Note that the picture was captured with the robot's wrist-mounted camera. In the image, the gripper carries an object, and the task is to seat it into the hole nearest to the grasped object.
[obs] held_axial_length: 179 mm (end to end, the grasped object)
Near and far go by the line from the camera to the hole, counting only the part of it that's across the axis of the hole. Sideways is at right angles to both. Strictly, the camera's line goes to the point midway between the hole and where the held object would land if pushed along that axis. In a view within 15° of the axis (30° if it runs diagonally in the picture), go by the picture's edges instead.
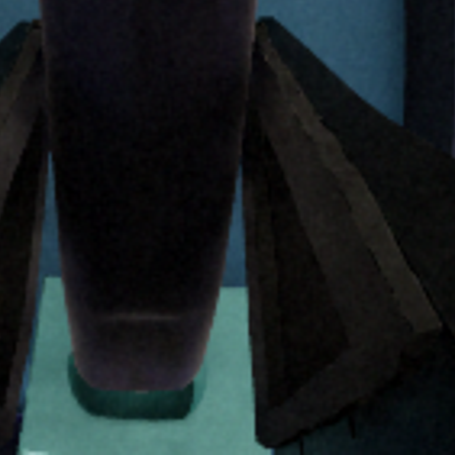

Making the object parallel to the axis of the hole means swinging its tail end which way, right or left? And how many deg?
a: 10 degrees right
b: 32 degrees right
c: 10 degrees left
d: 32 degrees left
a

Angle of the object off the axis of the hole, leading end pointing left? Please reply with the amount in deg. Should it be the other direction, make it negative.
-10

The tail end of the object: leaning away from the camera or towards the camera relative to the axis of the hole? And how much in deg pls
away, 1 degree

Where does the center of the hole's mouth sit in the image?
[138, 368]

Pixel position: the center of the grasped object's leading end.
[139, 347]

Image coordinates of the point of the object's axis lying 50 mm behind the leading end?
[143, 241]

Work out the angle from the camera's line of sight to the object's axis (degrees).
26 degrees

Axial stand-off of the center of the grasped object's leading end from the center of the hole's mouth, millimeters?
Unclear at this size: roughly 3 to 22 mm. A closer look would settle it.

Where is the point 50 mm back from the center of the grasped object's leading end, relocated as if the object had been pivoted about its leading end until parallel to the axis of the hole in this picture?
[183, 258]

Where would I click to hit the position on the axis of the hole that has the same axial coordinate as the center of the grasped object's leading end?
[146, 355]

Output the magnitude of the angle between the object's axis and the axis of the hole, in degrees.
10 degrees
